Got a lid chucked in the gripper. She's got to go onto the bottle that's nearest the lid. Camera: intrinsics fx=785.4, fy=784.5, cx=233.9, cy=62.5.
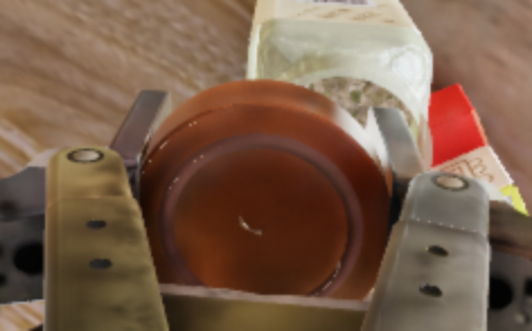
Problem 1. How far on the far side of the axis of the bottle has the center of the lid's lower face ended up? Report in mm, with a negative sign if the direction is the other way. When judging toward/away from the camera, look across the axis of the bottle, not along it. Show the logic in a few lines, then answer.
Leading end at (261, 195), bottle at (340, 155)
Gap along the axis ≈ 24.3 mm
Pushed straight on, it lands at (265, 144)
Its miss has a component of 13.2 px nearer to the camera
Scale that way ≈ 4.39 px/mm
Offset = 13.2 / 4.39 = 3.0 mm
Answer: -3.0
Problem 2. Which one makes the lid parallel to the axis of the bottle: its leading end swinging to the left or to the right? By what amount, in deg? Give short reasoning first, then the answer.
Leading end at (261, 195)
10 mm back along its center line: (260, 222)
If it were straight, that would be at (259, 222)
The difference has a component of 0.7 px to the right
At about 5.88 px/mm, that's 0.7 / 5.88 = 0.1 mm
Its back end leans asin(0.1 / 10) = 1° that way, so its leading end points to the left
Answer: 1° right
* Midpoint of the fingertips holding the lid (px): (266, 143)
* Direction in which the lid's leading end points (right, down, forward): [0.05, -0.29, 0.95]
